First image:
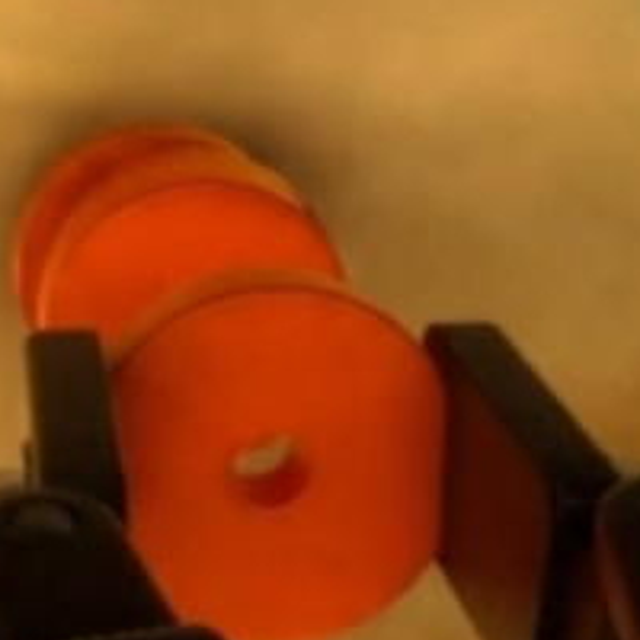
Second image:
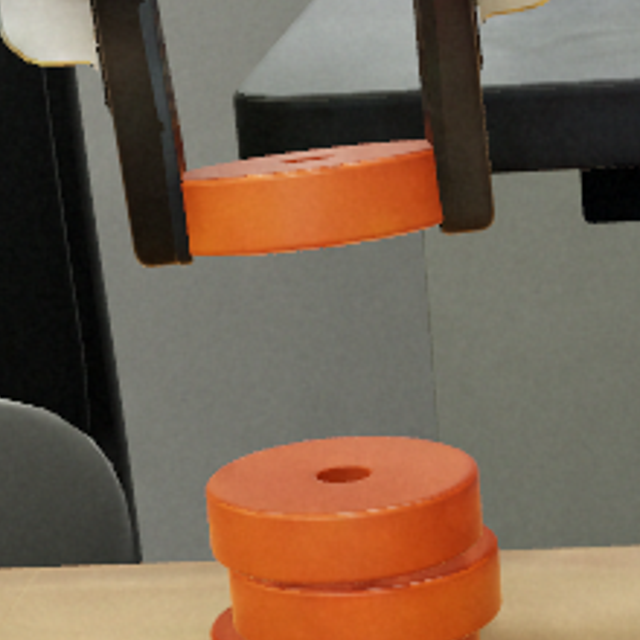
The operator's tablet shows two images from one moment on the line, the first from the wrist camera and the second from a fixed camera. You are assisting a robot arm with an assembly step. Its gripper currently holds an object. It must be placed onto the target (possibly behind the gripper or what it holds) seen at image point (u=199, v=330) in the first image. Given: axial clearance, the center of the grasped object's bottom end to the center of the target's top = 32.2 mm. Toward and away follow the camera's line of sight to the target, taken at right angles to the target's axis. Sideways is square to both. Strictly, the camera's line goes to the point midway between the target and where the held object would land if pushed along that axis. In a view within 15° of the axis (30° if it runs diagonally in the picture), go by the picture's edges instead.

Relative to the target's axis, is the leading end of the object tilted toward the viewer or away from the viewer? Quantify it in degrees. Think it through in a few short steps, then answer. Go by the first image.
Leading end at (256, 441)
10 mm back along its center line: (273, 473)
If it were straight, that would be at (278, 485)
The difference has a component of 12.7 px toward the viewer
At about 9.2 px/mm, that's 12.7 / 9.2 = 1.4 mm
Its rear end leans asin(1.4 / 10) = 8° that way, so its leading end points away from the viewer
=> Away, 8°

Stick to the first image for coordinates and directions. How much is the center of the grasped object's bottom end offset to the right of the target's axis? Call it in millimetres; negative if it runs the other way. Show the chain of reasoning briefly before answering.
Leading end at (256, 441), target at (199, 330)
Gap along the axis ≈ 32.2 mm
Pushed straight on, it lands at (196, 327)
Its miss has a component of 1.4 px to the left
Scale that way ≈ 8.45 px/mm
Offset = 1.4 / 8.45 = 0.2 mm
=> -0.2
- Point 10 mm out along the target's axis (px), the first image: (216, 362)
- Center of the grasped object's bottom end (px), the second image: (318, 237)
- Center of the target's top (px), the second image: (341, 473)
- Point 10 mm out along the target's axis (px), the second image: (335, 401)
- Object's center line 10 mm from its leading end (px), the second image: (307, 160)
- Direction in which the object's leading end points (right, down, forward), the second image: [0.12, 0.96, 0.26]
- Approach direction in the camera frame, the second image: [0.05, 0.92, 0.38]
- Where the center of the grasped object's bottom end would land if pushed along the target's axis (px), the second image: (339, 472)

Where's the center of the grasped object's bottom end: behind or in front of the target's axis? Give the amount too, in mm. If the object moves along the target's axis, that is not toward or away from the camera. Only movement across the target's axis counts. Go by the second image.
Behind, 0.4 mm
